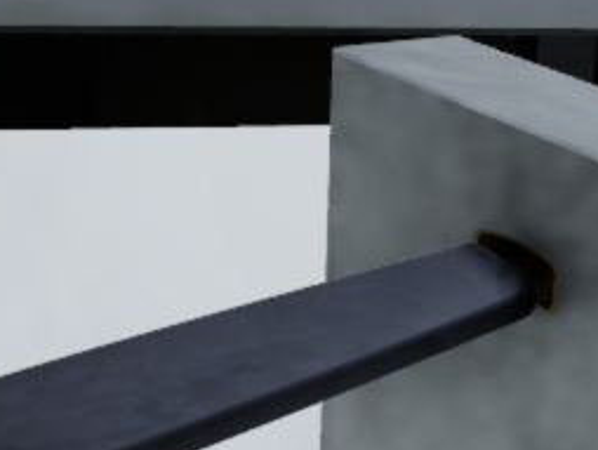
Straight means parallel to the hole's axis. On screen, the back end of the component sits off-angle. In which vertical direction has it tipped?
Down

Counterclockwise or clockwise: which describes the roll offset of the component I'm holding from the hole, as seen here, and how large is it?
Clockwise, 13.5°.

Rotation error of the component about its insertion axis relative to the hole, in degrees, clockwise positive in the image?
+13.5
